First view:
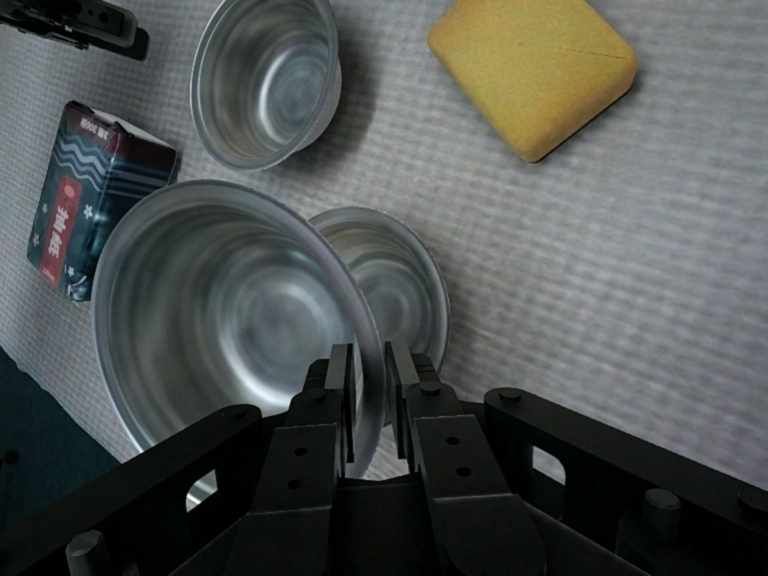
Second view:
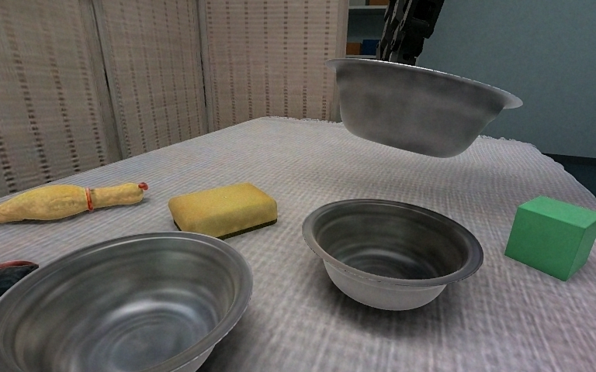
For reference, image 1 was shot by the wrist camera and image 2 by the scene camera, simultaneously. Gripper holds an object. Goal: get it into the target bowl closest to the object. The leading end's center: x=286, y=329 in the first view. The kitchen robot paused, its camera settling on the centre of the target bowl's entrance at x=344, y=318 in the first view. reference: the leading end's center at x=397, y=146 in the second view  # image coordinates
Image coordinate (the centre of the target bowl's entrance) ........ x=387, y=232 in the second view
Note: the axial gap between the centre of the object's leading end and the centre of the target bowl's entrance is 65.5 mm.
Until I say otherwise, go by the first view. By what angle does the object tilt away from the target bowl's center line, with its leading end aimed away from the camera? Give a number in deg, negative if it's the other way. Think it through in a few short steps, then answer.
Leading end at x=286, y=329
30 mm back along its center line: x=245, y=350
If it were straight, that would be at x=236, y=335
The difference has a component of 5.2 px toward the camera
At about 1.8 px/mm, that's 5.2 / 1.8 = 2.9 mm
Its rear end leans asin(2.9 / 30) = 6° that way, so its leading end points away from the camera
Final answer: 6

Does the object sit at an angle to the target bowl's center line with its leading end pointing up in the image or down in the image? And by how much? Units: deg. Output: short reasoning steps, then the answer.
Leading end at x=286, y=329
30 mm back along its center line: x=245, y=350
If it were straight, that would be at x=236, y=335
The difference has a component of 16.2 px down in the image
At about 2.49 px/mm, that's 16.2 / 2.49 = 6.5 mm
Its rear end leans asin(6.5 / 30) = 13° that way, so its leading end points up in the image
Final answer: Up, 13°

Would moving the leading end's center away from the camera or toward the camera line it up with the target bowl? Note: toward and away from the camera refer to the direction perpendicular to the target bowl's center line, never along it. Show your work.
The first view: leading end at x=286, y=329, target bowl at x=344, y=318
The second view: leading end at x=397, y=146, target bowl at x=387, y=232
Let g be the gap along the axis, d the offset away from the first view's camera, and s the offset downward in the first view
s ≈ 3.2 mm
In the first view it looks 27.1 mm out along the axis: 0.56 g + 0.83 d - 0.01 s = 27.1
In the second view it looks 63.6 mm out along the axis: 0.89 g - 0.41 d + 0.19 s = 63.6
Solving: g = 65.5 mm, d = -11.5 mm
Final answer: Away
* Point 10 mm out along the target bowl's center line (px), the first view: x=335, y=318
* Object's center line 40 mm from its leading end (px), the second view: x=413, y=92
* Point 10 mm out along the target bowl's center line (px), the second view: x=389, y=220
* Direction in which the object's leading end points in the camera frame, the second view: [-0.23, 0.95, 0.22]
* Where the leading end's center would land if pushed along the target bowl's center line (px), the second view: x=386, y=225
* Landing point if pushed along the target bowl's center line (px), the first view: x=361, y=321
